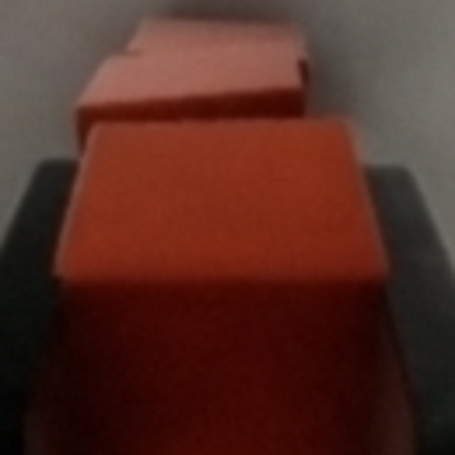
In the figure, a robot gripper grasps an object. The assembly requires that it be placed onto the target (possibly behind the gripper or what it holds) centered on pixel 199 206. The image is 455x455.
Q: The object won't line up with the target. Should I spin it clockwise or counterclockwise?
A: Spin it 4° counterclockwise.
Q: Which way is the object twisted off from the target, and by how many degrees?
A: Clockwise, 4°
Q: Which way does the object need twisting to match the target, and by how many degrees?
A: Counterclockwise, 4°
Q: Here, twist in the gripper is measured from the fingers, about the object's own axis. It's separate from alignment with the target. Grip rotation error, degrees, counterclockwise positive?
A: +2°
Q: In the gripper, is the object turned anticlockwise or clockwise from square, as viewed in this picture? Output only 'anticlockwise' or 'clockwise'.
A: anticlockwise
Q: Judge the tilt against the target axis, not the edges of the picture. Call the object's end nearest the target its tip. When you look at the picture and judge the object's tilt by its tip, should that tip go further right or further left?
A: The tip should go further right.
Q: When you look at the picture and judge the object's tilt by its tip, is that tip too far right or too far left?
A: The tip is too far left.
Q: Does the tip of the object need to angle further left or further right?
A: Further right
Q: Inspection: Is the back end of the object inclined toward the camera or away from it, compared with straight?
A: The back end is inclined 10° away from the camera.
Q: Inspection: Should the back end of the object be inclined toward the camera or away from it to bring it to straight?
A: The back end should be inclined 10° toward the camera.
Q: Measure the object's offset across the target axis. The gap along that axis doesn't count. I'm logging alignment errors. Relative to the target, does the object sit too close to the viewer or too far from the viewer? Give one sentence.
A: It sits too close to the viewer.
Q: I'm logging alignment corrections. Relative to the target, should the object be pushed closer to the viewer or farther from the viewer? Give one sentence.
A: It should be pushed farther from the viewer.
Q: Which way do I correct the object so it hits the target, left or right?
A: left
